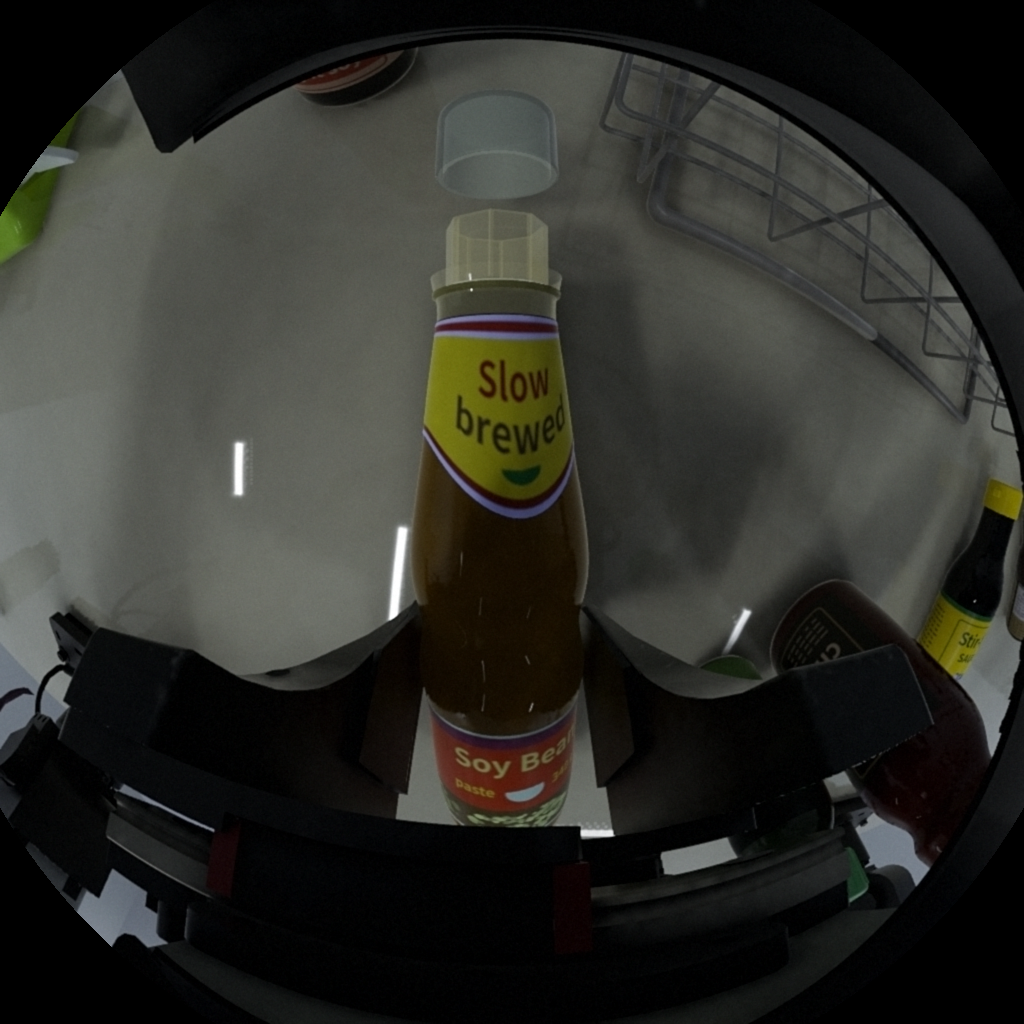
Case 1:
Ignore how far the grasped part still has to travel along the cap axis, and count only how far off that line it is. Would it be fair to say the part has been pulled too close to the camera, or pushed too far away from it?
pushed
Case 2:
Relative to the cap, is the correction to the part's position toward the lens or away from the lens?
Toward the lens
